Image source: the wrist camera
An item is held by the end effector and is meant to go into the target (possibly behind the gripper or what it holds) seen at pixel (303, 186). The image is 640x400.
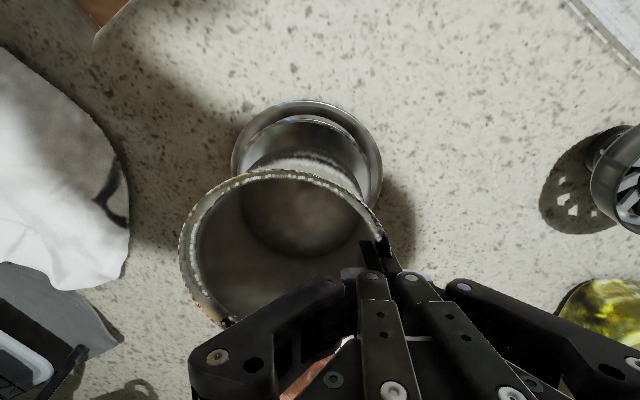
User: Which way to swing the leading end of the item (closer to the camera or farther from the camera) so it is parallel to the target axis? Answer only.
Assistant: Closer
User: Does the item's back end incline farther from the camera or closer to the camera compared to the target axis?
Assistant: Closer
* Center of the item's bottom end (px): (300, 205)
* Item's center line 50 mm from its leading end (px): (292, 240)
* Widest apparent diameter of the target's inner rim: 130 px
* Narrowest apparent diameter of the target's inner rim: 116 px
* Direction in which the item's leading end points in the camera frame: [0.04, -0.38, 0.92]
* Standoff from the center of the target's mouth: 33.4 mm
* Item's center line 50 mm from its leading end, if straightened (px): (292, 247)
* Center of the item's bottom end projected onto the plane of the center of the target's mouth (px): (305, 185)
